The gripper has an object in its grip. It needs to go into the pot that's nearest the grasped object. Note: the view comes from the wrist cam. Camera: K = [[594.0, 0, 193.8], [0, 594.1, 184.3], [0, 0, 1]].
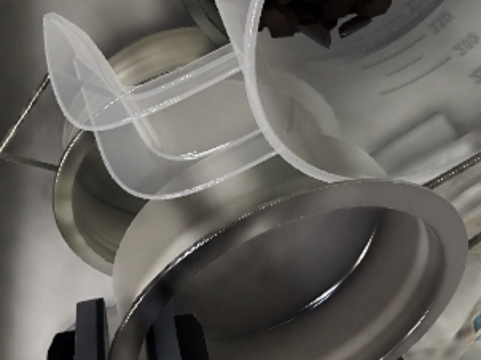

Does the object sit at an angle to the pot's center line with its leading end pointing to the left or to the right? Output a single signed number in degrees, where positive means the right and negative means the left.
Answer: -5

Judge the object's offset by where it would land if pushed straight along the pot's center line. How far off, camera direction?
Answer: 2 mm too close to the camera.

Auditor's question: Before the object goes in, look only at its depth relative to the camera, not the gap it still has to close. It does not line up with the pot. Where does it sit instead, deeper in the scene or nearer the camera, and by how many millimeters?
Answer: Nearer the camera, 2 mm

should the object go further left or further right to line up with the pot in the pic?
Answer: further left

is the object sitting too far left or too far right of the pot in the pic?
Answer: too far right
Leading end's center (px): (253, 248)
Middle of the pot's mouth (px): (204, 193)
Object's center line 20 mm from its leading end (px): (281, 301)
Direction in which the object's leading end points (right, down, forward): [-0.31, -0.63, 0.72]
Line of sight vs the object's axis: 52°
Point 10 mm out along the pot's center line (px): (211, 214)

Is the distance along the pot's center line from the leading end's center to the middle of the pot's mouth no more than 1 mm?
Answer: No
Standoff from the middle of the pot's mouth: 30 mm
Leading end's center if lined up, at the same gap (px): (229, 262)
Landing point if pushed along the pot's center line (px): (225, 180)
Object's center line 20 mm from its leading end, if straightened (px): (275, 304)
